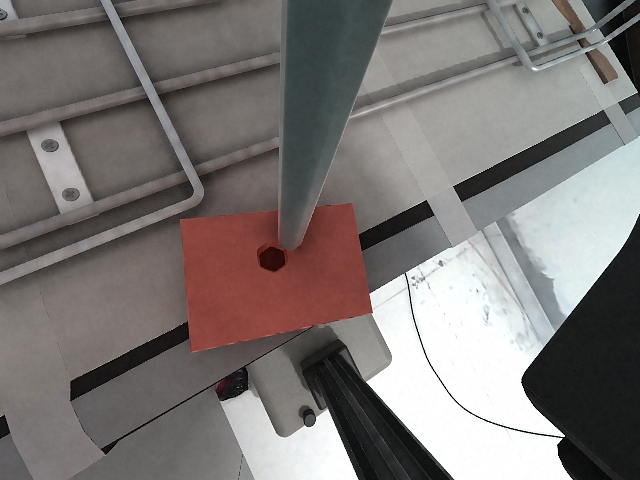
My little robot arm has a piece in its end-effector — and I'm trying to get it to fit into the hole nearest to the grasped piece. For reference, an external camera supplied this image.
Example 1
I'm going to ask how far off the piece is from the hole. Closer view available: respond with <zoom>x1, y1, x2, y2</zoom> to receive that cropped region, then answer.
<zoom>230, 170, 350, 290</zoom>
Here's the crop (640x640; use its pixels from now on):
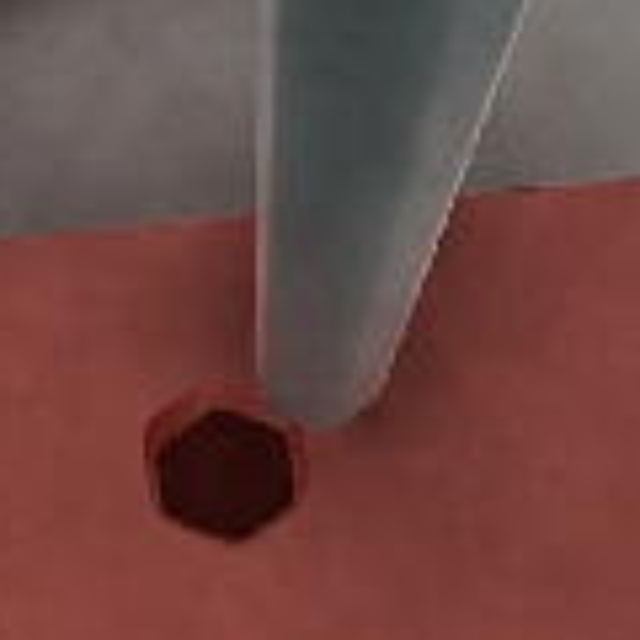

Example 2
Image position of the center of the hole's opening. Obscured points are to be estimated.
[227, 457]

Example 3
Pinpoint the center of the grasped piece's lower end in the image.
[318, 370]

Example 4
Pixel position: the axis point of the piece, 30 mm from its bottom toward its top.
[355, 172]

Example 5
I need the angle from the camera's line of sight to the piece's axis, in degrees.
17 degrees

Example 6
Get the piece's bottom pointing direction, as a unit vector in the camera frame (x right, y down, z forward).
[-0.18, 0.29, 0.94]

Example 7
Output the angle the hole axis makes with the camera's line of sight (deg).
5 degrees

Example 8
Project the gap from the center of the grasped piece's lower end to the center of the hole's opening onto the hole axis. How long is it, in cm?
Hard to tell from nearly end-on: probably 0.30 to 1.40 cm. A look from the side would help.

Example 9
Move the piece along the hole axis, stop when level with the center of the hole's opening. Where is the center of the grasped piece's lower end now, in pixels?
[313, 381]

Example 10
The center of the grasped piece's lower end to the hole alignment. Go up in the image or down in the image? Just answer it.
Down

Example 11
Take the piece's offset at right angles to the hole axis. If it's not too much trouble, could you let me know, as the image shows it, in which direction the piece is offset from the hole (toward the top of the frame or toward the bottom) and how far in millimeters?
Toward the top of the frame, 5.5 mm

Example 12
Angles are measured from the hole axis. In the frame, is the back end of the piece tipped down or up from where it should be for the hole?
up

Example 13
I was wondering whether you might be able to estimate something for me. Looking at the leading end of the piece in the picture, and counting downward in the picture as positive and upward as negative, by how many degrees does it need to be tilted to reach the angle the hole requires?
-7°
